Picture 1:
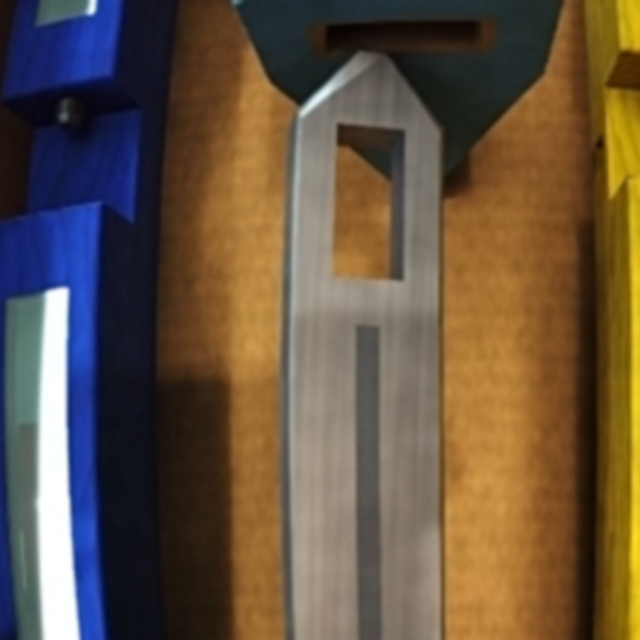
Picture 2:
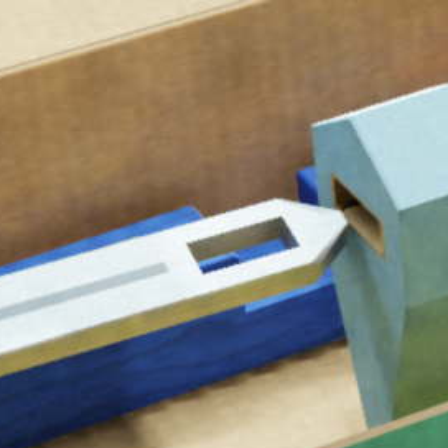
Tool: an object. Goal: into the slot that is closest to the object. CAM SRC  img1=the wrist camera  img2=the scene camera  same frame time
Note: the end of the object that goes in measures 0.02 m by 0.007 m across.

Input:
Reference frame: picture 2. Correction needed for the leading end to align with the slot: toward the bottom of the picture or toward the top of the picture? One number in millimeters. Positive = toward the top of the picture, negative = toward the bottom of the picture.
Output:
1

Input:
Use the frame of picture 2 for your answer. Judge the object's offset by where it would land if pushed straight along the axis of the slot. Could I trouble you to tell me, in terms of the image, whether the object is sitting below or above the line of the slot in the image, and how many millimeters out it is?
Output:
Below, 1 mm

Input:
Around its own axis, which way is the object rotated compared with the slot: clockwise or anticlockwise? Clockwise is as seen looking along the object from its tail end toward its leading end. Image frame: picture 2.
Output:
clockwise

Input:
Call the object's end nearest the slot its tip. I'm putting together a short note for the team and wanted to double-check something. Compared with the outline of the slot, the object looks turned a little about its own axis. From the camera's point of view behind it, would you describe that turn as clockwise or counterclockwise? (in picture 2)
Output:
Clockwise

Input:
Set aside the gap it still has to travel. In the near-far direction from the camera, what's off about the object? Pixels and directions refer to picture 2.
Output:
It's too far from the camera.

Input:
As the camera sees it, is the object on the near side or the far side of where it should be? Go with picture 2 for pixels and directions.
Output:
the far side

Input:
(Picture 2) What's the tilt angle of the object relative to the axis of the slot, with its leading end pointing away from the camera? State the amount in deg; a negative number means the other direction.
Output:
0.6

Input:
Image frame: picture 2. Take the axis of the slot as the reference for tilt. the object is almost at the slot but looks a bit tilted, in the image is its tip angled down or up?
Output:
its tip is angled down.

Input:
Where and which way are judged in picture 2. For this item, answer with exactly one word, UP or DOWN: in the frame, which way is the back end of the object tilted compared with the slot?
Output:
UP

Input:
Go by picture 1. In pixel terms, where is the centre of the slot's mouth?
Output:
[402, 36]

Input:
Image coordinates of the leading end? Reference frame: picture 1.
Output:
[367, 61]

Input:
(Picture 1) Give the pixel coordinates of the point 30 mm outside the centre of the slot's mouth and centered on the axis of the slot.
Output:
[401, 240]

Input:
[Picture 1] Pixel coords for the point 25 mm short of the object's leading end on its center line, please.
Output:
[363, 221]

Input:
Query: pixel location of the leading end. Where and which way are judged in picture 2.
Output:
[344, 226]

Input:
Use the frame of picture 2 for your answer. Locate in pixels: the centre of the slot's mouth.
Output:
[357, 215]

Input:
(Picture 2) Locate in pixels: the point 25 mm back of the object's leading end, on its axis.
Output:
[234, 258]

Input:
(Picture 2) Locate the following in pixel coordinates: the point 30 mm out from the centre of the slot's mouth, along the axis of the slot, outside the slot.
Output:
[223, 259]

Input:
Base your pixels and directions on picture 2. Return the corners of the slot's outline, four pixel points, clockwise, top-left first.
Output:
[333, 175], [379, 221], [382, 255], [336, 209]

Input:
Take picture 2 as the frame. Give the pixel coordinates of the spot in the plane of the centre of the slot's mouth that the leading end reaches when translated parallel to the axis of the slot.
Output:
[348, 225]

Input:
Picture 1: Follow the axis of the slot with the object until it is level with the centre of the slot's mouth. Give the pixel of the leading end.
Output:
[368, 55]

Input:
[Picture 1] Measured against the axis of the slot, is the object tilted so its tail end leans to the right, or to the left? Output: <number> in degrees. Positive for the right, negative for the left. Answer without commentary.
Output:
-0.7
